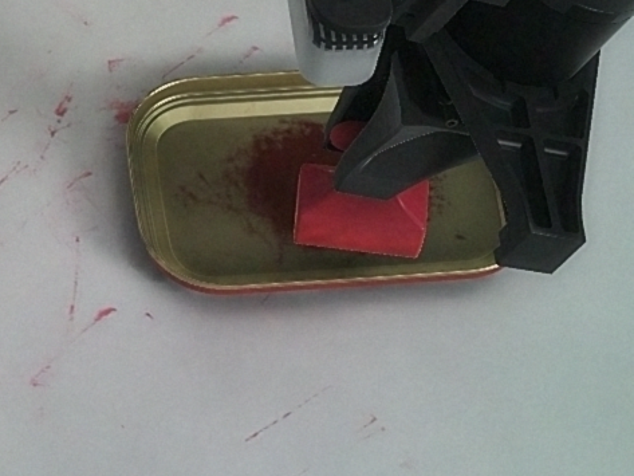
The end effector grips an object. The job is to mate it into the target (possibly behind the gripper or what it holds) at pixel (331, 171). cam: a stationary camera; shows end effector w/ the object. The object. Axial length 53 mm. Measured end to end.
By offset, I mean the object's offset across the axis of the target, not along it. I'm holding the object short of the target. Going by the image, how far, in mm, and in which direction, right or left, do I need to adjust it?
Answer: 11.9 mm, left
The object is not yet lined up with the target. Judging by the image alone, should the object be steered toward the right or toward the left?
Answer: Toward the left
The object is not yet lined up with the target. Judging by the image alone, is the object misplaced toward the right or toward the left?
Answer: Toward the right
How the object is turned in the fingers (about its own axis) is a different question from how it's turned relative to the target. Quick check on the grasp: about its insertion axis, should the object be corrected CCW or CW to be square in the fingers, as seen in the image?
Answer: CCW
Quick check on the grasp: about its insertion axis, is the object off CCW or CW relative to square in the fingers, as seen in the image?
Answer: CW
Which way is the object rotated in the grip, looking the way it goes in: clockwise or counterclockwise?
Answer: clockwise
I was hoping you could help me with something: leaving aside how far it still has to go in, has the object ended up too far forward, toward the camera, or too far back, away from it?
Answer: forward
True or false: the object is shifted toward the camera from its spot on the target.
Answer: True
